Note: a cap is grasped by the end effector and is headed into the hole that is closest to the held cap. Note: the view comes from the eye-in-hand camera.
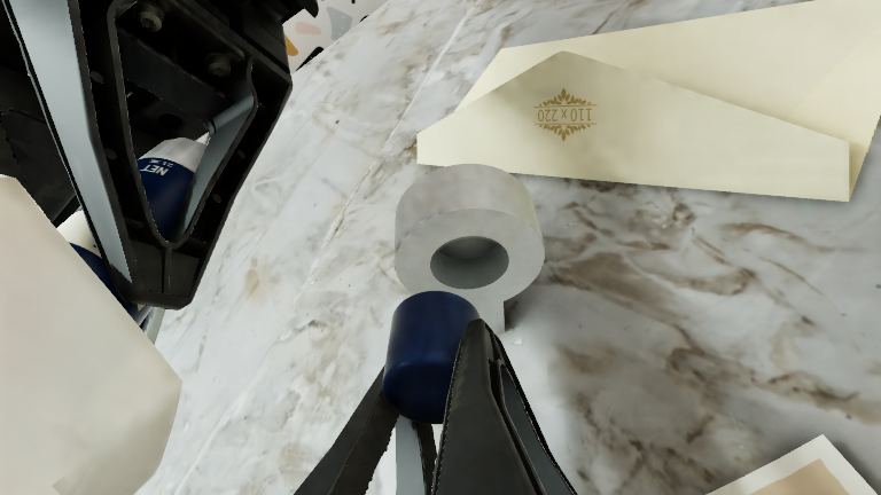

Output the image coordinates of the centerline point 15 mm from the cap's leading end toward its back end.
(434, 363)
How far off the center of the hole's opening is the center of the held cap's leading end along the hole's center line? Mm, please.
30.9 mm
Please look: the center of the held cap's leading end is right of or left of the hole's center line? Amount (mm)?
12.0 mm left
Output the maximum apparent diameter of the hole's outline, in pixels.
79
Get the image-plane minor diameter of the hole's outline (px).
53
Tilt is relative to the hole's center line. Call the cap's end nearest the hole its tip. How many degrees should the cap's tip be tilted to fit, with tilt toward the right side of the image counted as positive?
-3°
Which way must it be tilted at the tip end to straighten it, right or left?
left
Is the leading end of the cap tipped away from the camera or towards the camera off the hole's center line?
away
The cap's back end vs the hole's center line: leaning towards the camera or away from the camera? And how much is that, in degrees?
11° towards
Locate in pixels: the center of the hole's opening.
(469, 264)
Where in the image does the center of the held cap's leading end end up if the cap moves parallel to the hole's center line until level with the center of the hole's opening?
(433, 248)
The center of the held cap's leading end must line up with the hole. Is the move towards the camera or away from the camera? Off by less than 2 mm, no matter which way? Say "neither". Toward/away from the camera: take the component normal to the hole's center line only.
away
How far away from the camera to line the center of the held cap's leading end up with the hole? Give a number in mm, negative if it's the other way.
9.3
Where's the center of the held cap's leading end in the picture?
(436, 324)
